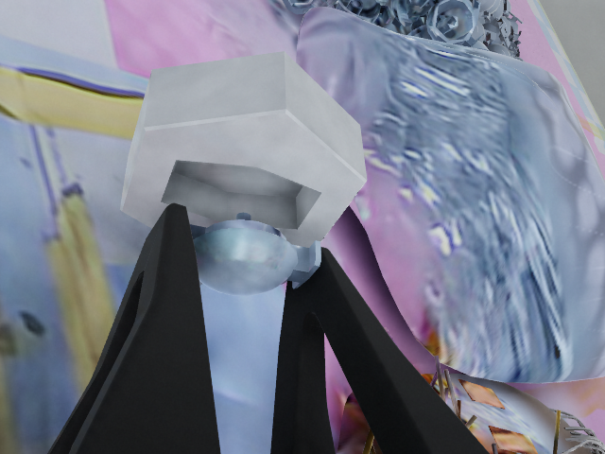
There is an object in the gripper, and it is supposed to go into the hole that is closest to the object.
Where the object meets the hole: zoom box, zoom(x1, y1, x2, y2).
zoom(70, 70, 330, 330)
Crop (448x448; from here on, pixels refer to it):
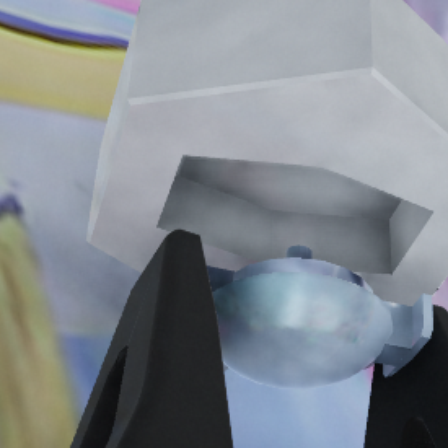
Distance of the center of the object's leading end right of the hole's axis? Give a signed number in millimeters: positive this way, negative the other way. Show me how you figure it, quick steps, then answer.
Leading end at [299, 252], hole at [295, 219]
Gap along the axis ≈ 4.4 mm
Pushed straight in, it lands at [299, 226]
Its miss has a component of 4.5 px right
Scale that way ≈ 7.45 px/mm
Offset = 4.5 / 7.45 = 0.6 mm
Answer: 0.6
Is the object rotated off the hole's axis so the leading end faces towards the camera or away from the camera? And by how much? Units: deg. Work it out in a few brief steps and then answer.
If it were straight, the object would be seen about 54° from end-on
It's seen about 56° from end-on
Its back end leans 56 - 54 = 2° away from the camera, so its leading end points towards the camera
Answer: Towards, 2°
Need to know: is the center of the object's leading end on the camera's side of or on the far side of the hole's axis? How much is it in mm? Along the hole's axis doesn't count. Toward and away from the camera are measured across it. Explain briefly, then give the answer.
Leading end at [299, 252], hole at [295, 219]
Gap along the axis ≈ 4.4 mm
Pushed straight in, it lands at [299, 226]
Its miss has a component of 7.2 px away from the camera
Scale that way ≈ 4.56 px/mm
Offset = 7.2 / 4.56 = 1.6 mm
Answer: Far side, 1.6 mm
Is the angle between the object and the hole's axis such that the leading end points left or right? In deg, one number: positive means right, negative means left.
1
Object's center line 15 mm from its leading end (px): [294, 351]
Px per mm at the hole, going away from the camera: 4.6
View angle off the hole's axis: 52°
